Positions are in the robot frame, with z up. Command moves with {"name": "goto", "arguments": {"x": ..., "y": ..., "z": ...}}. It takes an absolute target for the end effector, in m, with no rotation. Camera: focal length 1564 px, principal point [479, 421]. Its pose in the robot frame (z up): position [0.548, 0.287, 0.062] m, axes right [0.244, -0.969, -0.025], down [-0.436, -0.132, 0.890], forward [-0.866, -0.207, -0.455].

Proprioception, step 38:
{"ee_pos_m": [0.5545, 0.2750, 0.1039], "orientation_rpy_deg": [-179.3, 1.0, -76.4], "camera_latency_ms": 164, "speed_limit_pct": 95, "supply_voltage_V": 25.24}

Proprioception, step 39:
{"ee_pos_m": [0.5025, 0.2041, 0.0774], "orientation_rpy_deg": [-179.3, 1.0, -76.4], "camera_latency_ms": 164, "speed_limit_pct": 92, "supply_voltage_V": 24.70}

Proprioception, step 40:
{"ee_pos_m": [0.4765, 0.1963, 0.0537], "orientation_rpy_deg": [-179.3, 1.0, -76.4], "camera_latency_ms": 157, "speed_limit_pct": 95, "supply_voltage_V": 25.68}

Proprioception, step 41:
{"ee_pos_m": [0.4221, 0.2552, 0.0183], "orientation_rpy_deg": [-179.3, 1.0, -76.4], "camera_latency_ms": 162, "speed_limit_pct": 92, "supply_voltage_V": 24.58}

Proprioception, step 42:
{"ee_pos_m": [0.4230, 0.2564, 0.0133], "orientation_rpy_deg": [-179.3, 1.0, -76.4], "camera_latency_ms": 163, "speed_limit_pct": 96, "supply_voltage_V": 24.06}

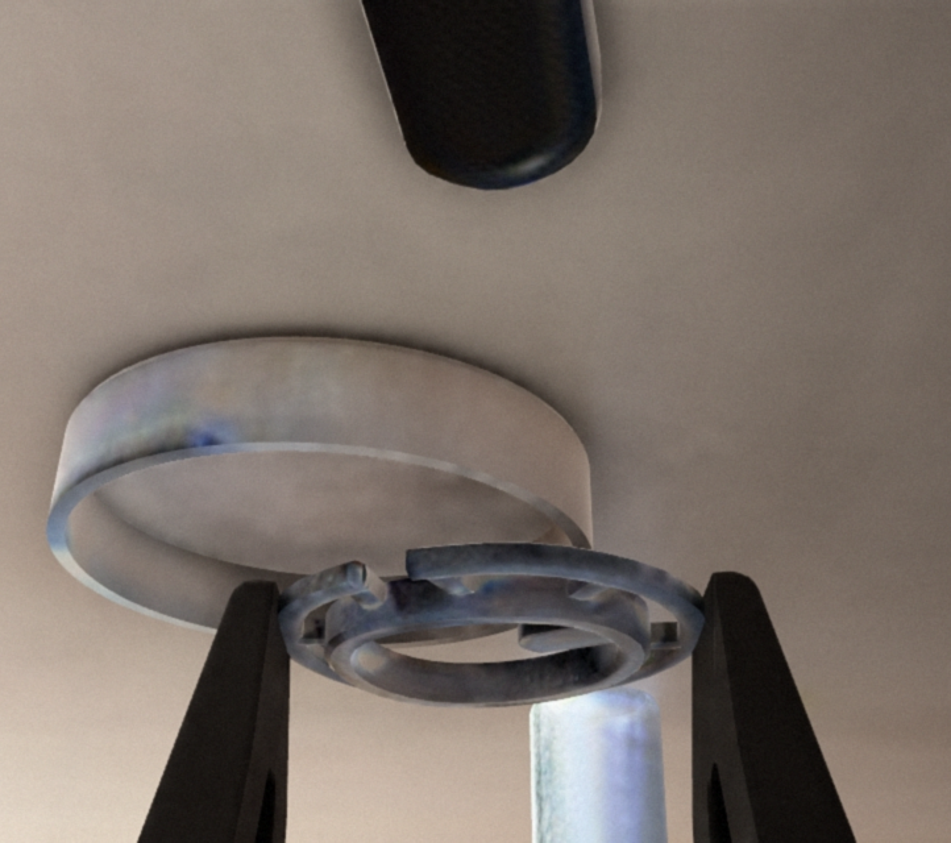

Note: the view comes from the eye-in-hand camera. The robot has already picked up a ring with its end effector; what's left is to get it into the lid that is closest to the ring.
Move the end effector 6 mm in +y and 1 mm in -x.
{"name": "goto", "arguments": {"x": 0.4220, "y": 0.2624, "z": 0.0133}}

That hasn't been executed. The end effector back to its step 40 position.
{"name": "goto", "arguments": {"x": 0.4765, "y": 0.1963, "z": 0.0537}}

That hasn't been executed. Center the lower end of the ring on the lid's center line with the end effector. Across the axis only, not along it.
{"name": "goto", "arguments": {"x": 0.4234, "y": 0.2710, "z": 0.0133}}
